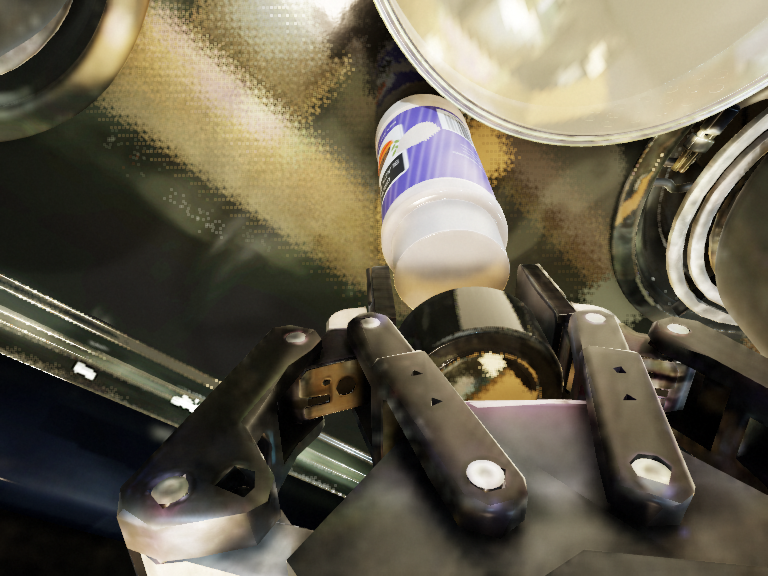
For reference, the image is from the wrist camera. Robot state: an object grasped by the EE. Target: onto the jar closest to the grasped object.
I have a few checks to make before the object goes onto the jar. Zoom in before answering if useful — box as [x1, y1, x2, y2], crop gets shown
[330, 200, 600, 470]
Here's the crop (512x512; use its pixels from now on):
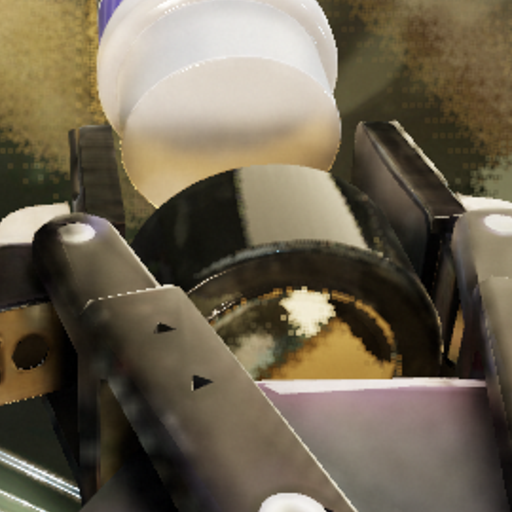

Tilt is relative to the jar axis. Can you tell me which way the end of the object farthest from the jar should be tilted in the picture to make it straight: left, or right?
Left

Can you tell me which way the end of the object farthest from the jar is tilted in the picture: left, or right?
Right

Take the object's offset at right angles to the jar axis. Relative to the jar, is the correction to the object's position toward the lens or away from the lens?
Toward the lens

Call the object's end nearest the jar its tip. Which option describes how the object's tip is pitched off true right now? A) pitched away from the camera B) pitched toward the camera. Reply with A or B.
A

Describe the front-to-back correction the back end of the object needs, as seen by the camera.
Leaning away from the camera

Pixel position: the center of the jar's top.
[230, 147]

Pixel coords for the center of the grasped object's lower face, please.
[259, 284]

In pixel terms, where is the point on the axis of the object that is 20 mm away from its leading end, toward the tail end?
[285, 372]

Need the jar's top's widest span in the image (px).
222 px

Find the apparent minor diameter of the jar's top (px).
165 px

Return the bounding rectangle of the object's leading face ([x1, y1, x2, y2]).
[120, 163, 399, 388]

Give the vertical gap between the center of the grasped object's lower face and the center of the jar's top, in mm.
25.6 mm

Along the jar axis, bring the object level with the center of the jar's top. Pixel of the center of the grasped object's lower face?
[236, 174]
